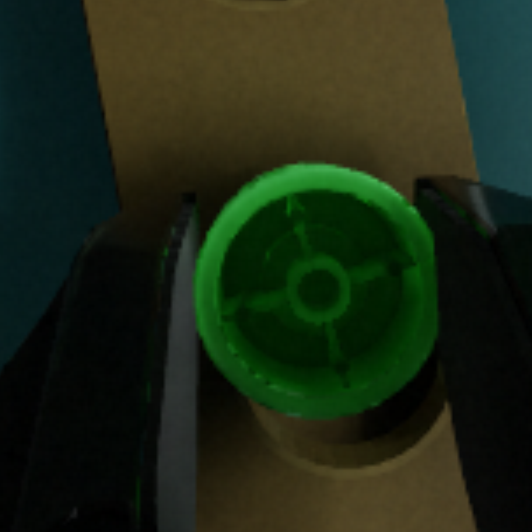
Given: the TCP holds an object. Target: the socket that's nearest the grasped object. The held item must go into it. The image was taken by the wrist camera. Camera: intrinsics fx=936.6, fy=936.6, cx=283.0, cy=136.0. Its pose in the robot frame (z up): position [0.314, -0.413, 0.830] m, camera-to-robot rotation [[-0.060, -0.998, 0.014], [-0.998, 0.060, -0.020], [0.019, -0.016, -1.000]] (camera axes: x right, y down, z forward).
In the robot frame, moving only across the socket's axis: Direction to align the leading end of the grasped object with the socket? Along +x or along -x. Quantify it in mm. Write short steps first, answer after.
Move right ≈ 4.9 mm, along [-0.06, -1.00, 0.00]
Move toward the bottom of the picture ≈ 11.9 mm, along [-1.00, 0.06, 0.00]
x: 4.9 × -0.06 + 11.9 × -1.0 = -12.2 mm
Answer: -x, 12.2 mm

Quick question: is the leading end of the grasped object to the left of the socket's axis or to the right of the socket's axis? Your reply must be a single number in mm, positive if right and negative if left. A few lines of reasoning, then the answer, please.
Leading end at (311, 272), socket at (348, 360)
Gap along the axis ≈ 5.2 mm
Pushed straight in, it lands at (309, 266)
Its miss has a component of 38.9 px left
Scale that way ≈ 7.89 px/mm
Offset = 38.9 / 7.89 = 4.9 mm
Answer: -4.9

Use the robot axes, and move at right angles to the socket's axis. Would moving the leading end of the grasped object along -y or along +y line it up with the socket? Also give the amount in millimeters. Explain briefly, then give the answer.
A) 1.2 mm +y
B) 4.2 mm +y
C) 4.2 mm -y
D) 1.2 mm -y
Move right ≈ 4.9 mm, along [-0.06, -1.00, 0.00]
Move toward the bottom of the picture ≈ 11.9 mm, along [-1.00, 0.06, 0.00]
y: 4.9 × -1.0 + 11.9 × 0.06 = -4.2 mm
Answer: C

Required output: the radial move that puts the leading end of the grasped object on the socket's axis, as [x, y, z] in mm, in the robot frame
[-12.2, -4.2, 0.0]

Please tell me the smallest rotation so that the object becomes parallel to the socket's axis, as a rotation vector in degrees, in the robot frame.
[0, 0, 0]

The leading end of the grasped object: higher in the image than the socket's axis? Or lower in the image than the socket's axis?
Higher

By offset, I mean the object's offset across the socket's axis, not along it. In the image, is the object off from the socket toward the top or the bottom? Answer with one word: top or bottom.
top
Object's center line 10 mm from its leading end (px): (316, 284)
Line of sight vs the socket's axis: 14°
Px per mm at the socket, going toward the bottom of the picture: 7.9
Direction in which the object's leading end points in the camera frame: [-0.03, 0.01, 1.00]
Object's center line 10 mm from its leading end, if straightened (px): (315, 283)
